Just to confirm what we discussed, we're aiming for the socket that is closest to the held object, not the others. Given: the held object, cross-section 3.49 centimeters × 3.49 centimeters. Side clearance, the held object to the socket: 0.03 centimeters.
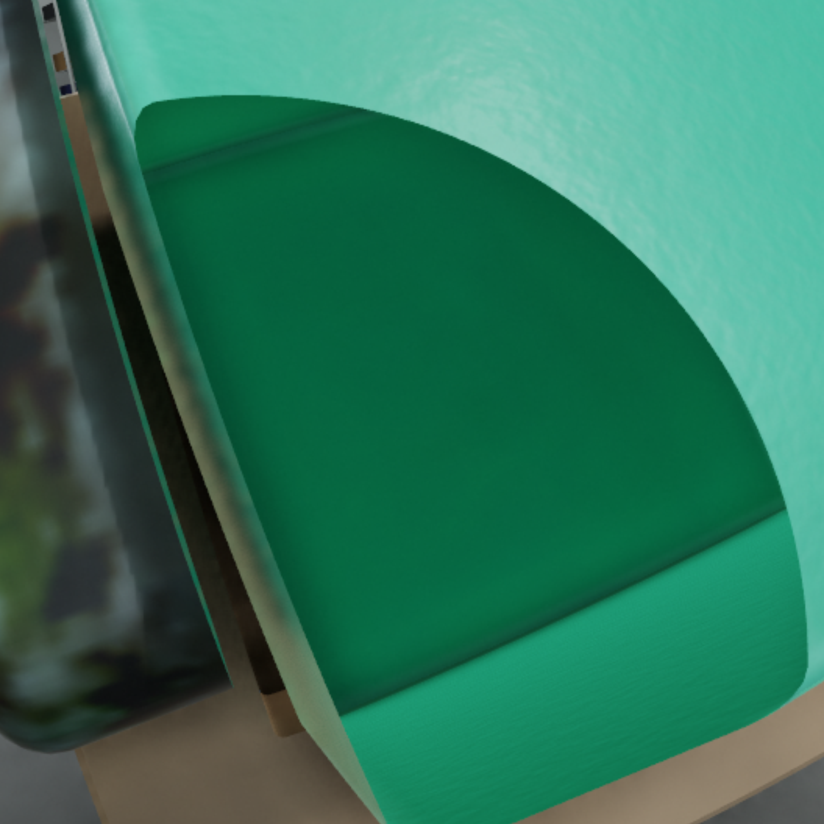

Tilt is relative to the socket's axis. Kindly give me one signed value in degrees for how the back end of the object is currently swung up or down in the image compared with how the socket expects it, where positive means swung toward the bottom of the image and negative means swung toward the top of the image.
-6°

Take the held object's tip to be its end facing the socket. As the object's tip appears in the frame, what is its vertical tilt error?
Tip tilted down

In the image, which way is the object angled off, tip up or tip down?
Tip down

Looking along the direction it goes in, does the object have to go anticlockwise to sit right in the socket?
No

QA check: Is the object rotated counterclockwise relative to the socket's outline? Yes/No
Yes

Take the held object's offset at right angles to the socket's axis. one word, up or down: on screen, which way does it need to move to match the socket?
down

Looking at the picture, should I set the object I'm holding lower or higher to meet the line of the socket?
lower

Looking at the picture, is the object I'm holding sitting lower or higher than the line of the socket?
higher

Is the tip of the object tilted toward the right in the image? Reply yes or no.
yes

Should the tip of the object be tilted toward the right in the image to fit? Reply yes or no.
no

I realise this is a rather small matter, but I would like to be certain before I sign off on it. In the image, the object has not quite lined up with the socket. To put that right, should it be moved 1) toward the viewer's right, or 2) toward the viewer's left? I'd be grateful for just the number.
1

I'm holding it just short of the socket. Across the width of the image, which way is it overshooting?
To the left.

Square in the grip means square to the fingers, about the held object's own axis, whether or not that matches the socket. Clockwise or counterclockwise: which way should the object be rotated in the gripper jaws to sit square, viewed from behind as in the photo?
Clockwise
